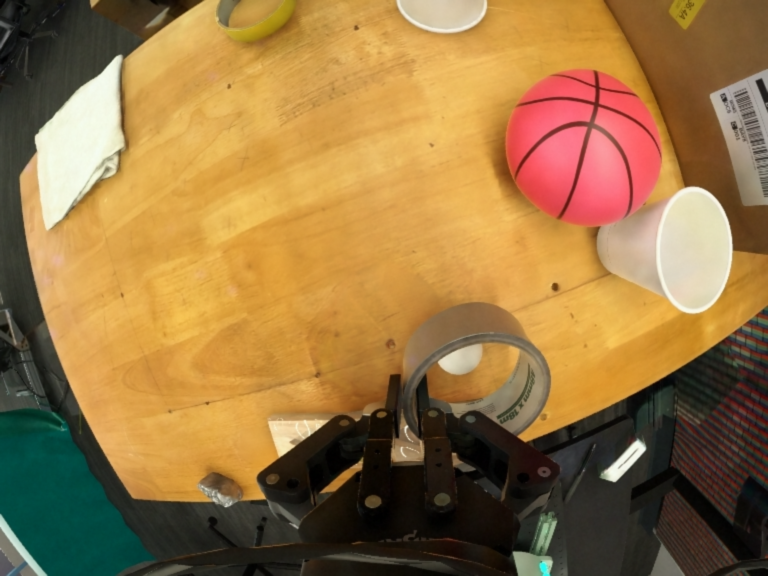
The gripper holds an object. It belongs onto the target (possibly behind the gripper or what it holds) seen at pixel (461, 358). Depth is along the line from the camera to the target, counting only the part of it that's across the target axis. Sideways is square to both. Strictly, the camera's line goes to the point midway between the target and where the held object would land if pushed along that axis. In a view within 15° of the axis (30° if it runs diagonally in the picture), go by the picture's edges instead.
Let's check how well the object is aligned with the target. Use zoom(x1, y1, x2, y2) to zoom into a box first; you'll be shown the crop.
zoom(350, 260, 550, 460)
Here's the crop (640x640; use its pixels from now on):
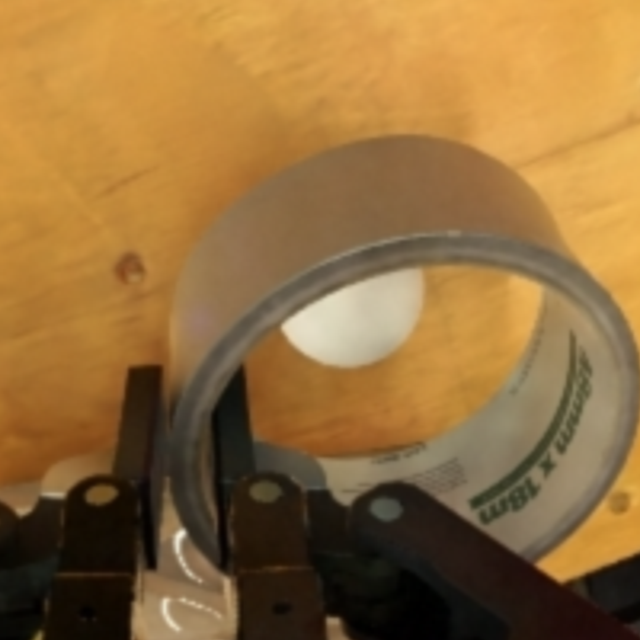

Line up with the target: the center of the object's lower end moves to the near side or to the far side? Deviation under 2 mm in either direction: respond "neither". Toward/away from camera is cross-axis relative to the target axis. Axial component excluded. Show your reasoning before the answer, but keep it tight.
Leading end at x=375, y=323, target at x=357, y=316
Gap along the axis ≈ 21.5 mm
Pushed straight on, it lands at x=362, y=292
Its miss has a component of 20.9 px to the near side
Scale that way ≈ 3.79 px/mm
Offset = 20.9 / 3.79 = 5.5 mm
So: far side

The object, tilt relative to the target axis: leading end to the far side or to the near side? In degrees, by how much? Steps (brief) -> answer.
If it were straight, the object would be seen about 23° from end-on
It's seen about 33° from end-on
Its tail end leans 33 - 23 = 10° to the far side, so its leading end points to the near side
So: 10 deg to the near side

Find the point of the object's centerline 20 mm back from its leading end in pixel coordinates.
x=392, y=372

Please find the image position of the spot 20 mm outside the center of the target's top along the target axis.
x=369, y=347

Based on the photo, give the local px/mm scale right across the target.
4.1
